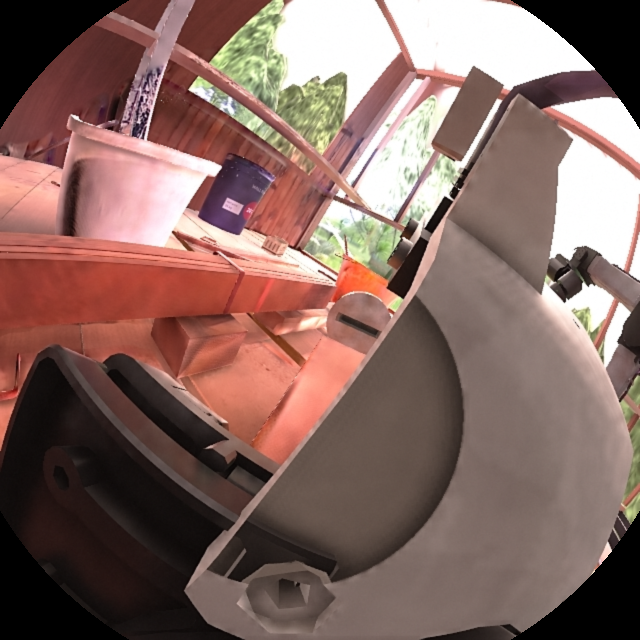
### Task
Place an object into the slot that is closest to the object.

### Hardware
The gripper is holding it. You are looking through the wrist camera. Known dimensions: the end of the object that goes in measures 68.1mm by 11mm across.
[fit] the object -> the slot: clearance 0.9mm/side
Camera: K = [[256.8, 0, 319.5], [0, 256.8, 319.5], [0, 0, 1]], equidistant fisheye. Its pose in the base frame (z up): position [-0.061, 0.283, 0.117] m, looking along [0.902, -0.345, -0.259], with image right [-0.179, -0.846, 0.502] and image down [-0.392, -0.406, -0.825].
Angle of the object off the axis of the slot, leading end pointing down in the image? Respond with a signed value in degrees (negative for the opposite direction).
-3

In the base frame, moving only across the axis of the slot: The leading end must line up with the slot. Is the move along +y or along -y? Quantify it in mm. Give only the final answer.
-y, 8.4 mm

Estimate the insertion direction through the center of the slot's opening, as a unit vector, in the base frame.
[0.92, -0.39, 0.00]

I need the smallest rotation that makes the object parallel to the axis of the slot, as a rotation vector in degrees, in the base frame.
[2, 4, 1]

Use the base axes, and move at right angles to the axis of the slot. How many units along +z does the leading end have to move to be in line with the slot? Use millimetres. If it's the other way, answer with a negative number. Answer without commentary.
-6.5

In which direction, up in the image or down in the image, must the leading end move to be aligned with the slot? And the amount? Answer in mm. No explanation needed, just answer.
down, 10.3 mm

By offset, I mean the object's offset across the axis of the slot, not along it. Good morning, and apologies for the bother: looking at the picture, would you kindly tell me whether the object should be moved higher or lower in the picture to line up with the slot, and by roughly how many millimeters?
Lower, by 10.3 mm

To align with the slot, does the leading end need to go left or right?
right

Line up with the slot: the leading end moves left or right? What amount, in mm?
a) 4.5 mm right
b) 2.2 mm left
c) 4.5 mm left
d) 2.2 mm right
a
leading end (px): (351, 353)
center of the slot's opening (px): (359, 326)
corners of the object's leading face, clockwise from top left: (323, 334), (384, 363), (379, 372), (319, 343)
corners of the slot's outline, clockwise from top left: (341, 313), (379, 331), (376, 338), (338, 320)
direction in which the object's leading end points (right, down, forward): [0.21, -0.26, 0.94]
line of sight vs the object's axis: 23 degrees

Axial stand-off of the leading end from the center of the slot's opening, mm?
Unclear from nearly end-on: roughly 142 to 186 mm. A side view would help.
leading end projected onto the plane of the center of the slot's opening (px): (356, 319)
